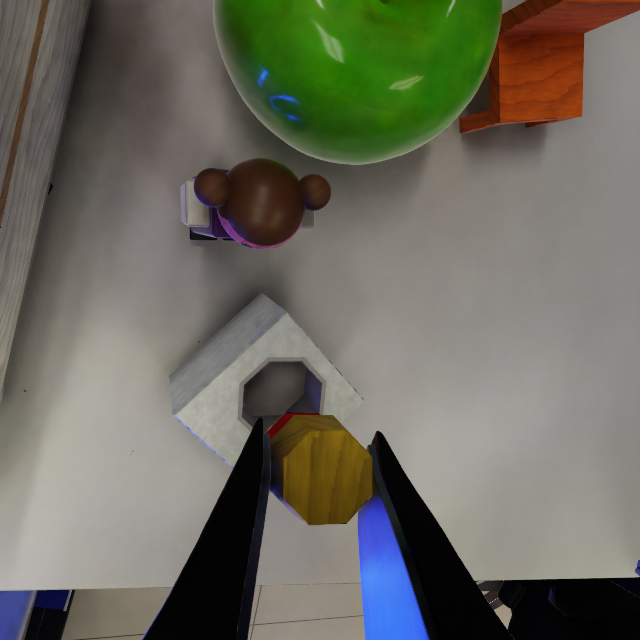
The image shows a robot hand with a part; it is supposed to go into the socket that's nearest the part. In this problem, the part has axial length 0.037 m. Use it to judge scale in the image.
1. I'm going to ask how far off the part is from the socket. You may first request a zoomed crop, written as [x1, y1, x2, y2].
[150, 280, 490, 620]
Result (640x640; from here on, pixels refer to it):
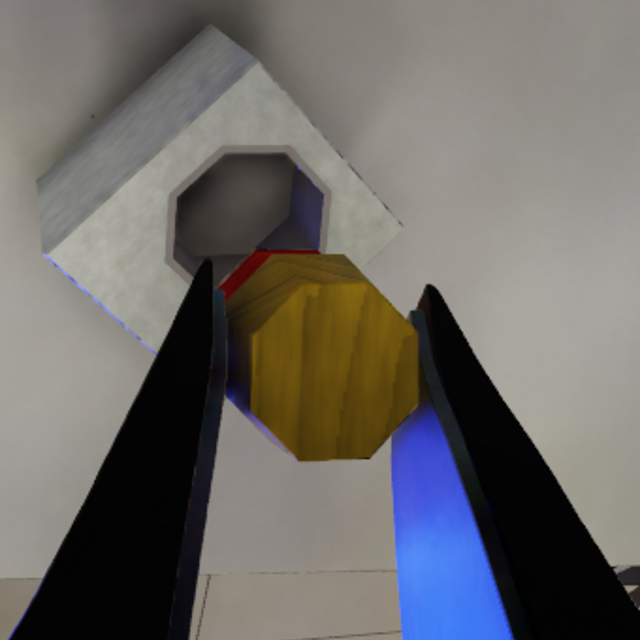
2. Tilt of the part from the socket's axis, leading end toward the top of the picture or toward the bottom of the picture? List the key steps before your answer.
Leading end at (281, 322)
30 mm back along its center line: (323, 359)
If it were straight, that would be at (354, 443)
The difference has a component of 79.9 px toward the top of the picture
At about 7.9 px/mm, that's 79.9 / 7.9 = 10.1 mm
Its rear end leans asin(10.1 / 30) = 20° that way, so its leading end points toward the bottom of the picture
=> down
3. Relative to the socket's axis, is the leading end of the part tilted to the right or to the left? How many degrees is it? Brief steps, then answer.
Leading end at (281, 322)
30 mm back along its center line: (323, 359)
If it were straight, that would be at (354, 443)
The difference has a component of 26.7 px to the left
At about 8.45 px/mm, that's 26.7 / 8.45 = 3.2 mm
Its rear end leans asin(3.2 / 30) = 6° that way, so its leading end points to the right
=> right, 6°
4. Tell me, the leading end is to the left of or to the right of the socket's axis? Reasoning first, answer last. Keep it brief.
Leading end at (281, 322), socket at (250, 225)
Gap along the axis ≈ 33.3 mm
Pushed straight in, it lands at (230, 237)
Its miss has a component of 20.3 px to the left
Scale that way ≈ 5.49 px/mm
Offset = 20.3 / 5.49 = 3.7 mm
=> left
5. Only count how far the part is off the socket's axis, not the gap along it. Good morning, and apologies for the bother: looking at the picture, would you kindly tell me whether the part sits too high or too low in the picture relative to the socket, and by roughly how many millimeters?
Too low, by 1.7 mm
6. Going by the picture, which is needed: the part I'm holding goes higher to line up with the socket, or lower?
higher
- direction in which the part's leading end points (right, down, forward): [-0.20, 0.13, 0.97]
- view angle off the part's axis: 12°
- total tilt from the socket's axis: 21°
